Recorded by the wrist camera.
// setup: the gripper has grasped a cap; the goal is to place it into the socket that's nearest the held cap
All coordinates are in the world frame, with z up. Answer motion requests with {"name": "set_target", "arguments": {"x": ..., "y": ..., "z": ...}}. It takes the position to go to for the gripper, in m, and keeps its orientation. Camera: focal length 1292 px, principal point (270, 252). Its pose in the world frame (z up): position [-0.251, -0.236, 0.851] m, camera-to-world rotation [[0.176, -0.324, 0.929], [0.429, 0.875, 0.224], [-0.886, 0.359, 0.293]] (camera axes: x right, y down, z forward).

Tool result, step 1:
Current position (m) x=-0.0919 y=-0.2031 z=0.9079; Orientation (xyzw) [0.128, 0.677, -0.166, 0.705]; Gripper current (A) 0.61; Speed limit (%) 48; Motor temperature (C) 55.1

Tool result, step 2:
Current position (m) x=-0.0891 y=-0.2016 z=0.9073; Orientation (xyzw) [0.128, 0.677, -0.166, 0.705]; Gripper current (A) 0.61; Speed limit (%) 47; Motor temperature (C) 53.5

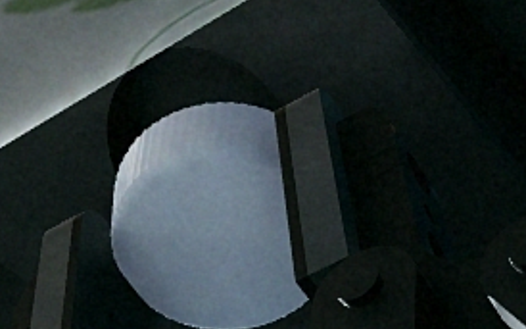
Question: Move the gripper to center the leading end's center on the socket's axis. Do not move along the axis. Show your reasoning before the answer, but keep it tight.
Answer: Now at x=-0.0891 y=-0.2016 z=0.9073
Move by x=0.0031 y=-0.0048 z=0.0119
x: -0.0891 + 0.0031 = -0.0860
y: -0.2016 - 0.0048 = -0.2064
z: 0.9073 + 0.0119 = 0.9192
Answer: {"name": "set_target", "arguments": {"x": -0.0860, "y": -0.2064, "z": 0.9192}}

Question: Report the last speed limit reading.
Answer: 47%

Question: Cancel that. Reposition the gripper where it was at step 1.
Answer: {"name": "set_target", "arguments": {"x": -0.0919, "y": -0.2031, "z": 0.9079}}
